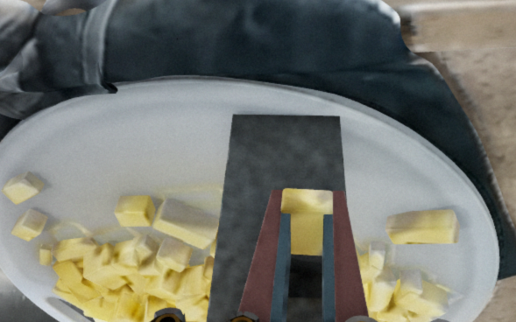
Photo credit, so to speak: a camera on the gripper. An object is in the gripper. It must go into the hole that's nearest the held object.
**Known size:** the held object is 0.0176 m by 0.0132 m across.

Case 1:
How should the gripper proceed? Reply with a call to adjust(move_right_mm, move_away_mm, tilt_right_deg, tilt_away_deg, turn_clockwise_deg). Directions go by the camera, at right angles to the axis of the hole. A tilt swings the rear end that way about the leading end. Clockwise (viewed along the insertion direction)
adjust(-0.1, -9.3, 0, -14, -3)
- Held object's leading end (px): [305, 243]
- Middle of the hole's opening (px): [303, 275]
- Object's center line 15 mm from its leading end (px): [307, 210]
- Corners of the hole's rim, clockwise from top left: [273, 254], [333, 255], [335, 298], [271, 296]
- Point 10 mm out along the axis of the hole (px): [304, 259]
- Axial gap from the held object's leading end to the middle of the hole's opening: 6 mm
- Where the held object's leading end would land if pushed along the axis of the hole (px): [304, 253]
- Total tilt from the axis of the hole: 14°
